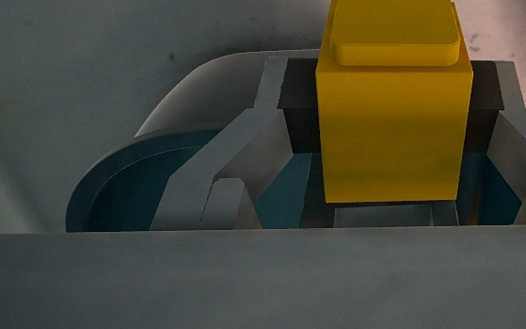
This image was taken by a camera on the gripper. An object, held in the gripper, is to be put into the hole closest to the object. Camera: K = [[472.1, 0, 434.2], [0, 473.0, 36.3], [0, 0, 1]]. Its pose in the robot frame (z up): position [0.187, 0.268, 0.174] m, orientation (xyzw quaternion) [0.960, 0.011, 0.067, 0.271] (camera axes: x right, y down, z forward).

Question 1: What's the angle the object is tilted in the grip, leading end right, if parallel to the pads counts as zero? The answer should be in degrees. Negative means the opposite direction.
0
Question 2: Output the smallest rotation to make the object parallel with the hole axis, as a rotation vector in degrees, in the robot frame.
[0, 0, 1]
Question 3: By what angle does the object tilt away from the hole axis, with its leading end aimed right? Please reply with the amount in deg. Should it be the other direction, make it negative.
-1
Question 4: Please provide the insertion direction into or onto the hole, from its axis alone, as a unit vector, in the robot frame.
[0.00, -1.00, 0.00]
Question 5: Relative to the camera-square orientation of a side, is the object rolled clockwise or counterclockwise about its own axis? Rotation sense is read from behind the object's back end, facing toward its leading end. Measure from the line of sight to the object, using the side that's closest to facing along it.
Counterclockwise
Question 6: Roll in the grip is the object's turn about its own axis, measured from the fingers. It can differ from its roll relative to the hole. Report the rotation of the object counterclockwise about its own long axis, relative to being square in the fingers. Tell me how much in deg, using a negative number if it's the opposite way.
1
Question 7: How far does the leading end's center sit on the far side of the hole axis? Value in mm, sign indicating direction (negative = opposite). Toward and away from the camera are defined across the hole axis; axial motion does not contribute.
0
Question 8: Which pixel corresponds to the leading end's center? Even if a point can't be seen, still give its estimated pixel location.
(391, 153)
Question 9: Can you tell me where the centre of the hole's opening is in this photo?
(384, 249)
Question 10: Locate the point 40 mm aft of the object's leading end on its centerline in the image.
(394, 25)
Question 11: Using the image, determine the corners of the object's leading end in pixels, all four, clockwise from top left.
(336, 114), (443, 114), (456, 199), (325, 203)
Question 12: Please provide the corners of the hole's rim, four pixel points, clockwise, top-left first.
(335, 208), (431, 204), (441, 297), (326, 305)
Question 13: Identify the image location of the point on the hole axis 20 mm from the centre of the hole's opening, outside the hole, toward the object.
(384, 206)
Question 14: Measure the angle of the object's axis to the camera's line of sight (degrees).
45°
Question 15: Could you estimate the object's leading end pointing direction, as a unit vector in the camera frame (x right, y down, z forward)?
[-0.07, 0.85, 0.52]
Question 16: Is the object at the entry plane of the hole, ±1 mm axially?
No
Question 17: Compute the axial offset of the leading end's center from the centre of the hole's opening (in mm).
41 mm
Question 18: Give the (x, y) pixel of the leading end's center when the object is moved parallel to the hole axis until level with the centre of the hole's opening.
(389, 248)
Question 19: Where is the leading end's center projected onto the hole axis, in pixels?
(384, 154)
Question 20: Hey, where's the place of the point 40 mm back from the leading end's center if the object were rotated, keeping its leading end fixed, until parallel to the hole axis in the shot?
(392, 24)
